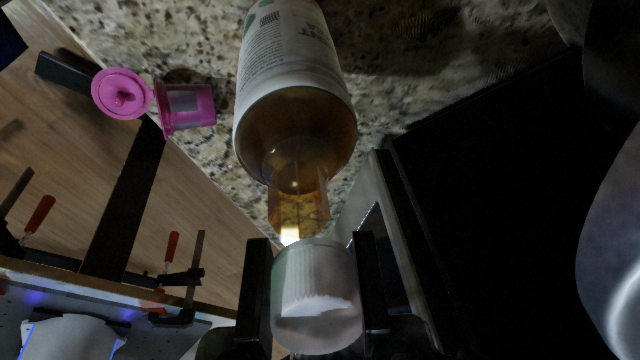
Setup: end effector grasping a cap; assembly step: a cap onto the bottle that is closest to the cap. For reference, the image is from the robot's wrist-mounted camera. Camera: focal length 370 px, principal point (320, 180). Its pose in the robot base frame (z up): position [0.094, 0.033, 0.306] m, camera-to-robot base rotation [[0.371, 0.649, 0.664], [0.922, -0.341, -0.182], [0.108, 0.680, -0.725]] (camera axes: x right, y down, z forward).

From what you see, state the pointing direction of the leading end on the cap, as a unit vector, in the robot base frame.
[0.14, -0.05, -0.99]
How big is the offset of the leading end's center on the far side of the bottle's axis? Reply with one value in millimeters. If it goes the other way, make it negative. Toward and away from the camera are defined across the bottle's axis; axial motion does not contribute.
-0.8
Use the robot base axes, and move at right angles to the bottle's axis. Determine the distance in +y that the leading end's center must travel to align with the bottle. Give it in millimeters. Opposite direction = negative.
-3.4
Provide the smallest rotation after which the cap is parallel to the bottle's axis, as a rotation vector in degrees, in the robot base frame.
[3, 8, 0]
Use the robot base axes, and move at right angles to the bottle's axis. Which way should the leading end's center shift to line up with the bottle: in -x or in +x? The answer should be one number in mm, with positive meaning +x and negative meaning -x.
-0.4
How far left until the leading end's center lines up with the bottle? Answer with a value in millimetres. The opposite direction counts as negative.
3.3
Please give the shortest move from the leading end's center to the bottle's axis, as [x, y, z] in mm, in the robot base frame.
[-0.4, -3.4, 0.0]
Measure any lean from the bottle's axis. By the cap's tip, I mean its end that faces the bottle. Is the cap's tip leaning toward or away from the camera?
It's leaning away from the camera.
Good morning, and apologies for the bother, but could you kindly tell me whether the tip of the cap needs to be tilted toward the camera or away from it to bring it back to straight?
Toward
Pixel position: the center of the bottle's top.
(299, 219)
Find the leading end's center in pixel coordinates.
(313, 268)
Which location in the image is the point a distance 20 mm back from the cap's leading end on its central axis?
(318, 316)
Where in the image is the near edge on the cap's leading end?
(310, 237)
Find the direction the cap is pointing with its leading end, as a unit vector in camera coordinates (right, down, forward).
[-0.10, -0.57, 0.82]
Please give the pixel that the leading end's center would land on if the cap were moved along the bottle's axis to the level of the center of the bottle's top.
(307, 217)
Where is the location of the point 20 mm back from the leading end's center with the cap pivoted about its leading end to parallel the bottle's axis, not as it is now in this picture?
(319, 321)
